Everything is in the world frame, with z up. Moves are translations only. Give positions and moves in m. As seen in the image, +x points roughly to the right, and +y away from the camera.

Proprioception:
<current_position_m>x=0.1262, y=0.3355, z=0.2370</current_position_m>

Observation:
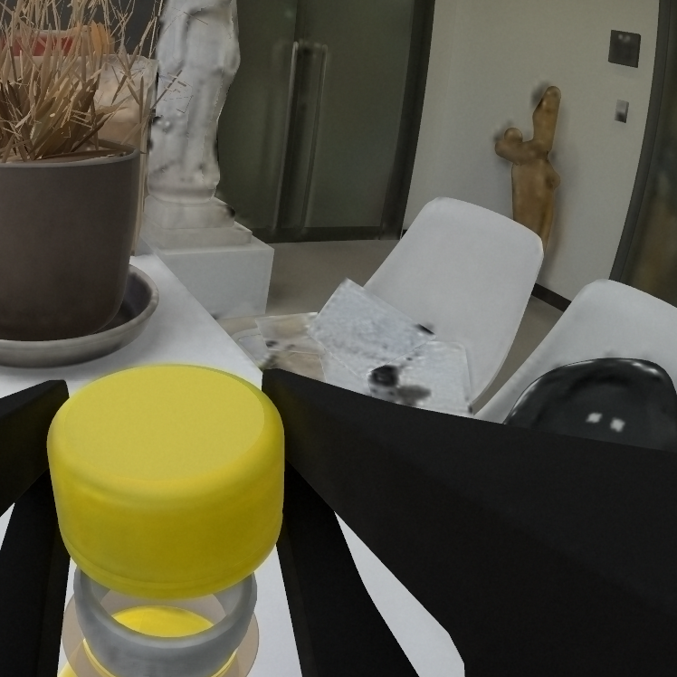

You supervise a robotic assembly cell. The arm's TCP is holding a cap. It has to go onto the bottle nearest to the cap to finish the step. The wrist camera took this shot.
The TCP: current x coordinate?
0.1262

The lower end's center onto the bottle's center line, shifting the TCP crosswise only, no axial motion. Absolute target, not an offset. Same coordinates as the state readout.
x=0.1266, y=0.3305, z=0.2370
